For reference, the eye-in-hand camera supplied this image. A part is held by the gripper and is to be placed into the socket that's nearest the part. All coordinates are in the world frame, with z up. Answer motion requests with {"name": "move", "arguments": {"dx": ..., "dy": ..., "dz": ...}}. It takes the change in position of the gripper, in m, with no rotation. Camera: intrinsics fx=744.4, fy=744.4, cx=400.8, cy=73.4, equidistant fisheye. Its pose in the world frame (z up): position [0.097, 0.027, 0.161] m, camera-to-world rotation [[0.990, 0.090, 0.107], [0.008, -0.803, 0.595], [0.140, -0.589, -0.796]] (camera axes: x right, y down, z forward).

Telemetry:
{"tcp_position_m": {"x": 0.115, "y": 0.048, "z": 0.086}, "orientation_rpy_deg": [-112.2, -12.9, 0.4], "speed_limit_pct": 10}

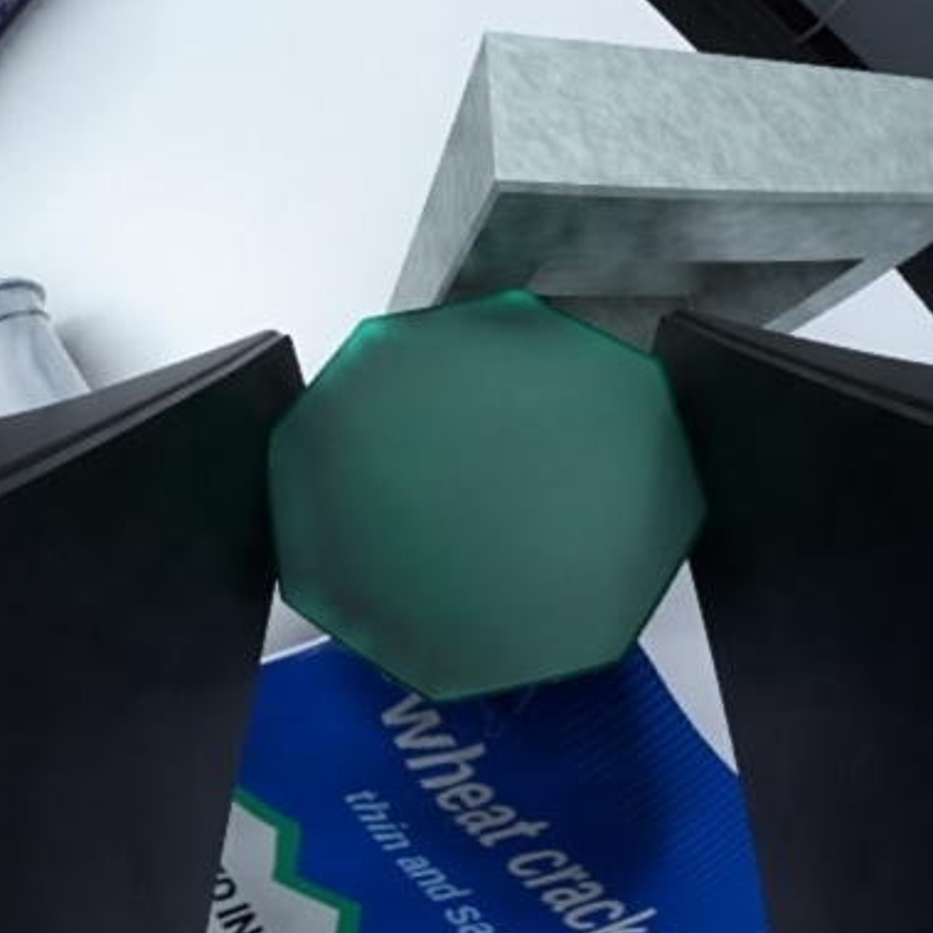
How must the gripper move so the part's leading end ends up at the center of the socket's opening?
{"name": "move", "arguments": {"dx": 0.023, "dy": 0.004, "dz": 0.006}}
